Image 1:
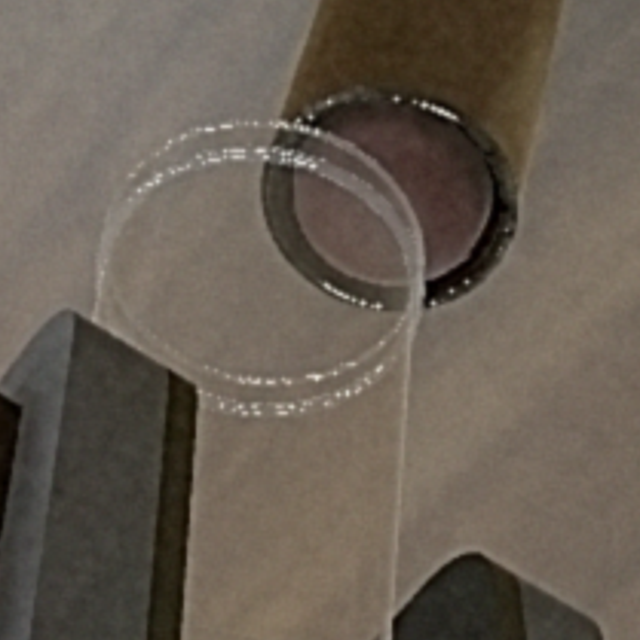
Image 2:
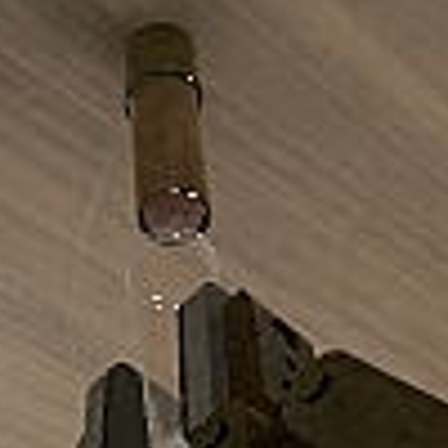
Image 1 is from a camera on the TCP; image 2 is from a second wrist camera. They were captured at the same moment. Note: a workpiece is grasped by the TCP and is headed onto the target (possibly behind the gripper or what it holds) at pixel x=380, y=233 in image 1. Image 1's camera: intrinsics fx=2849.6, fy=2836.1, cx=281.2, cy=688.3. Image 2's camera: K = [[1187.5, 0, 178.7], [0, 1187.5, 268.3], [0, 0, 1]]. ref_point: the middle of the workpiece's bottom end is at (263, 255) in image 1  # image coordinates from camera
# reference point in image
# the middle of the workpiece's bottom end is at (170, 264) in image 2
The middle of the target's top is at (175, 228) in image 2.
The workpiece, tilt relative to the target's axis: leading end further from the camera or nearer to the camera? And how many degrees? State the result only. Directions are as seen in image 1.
nearer, 1.2 degrees
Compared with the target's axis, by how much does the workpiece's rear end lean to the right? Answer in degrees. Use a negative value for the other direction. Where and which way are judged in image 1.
+6.1
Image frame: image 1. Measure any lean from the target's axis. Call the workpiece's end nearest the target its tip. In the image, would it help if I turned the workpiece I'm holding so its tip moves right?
Yes
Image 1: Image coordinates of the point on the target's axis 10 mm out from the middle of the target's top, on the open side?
(353, 332)
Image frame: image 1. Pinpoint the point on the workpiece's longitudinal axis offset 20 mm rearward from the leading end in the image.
(232, 484)
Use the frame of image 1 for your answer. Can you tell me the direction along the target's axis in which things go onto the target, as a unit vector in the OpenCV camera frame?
[0.17, -0.65, 0.74]
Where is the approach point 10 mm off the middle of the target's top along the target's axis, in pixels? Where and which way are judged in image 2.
(178, 263)
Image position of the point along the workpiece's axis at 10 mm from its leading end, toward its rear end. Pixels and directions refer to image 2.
(176, 296)
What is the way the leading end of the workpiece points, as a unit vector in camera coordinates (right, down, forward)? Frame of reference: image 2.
[-0.12, -0.61, 0.78]
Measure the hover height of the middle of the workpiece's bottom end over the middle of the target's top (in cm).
0.38 cm
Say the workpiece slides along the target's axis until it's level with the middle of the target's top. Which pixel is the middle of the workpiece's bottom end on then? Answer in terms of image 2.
(169, 251)
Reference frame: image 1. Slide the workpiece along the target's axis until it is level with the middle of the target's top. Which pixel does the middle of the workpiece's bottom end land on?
(275, 219)
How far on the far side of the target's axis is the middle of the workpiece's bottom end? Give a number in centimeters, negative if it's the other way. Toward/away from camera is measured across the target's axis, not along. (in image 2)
+0.59
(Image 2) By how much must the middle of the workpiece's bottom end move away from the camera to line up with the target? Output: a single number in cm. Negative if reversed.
-0.59
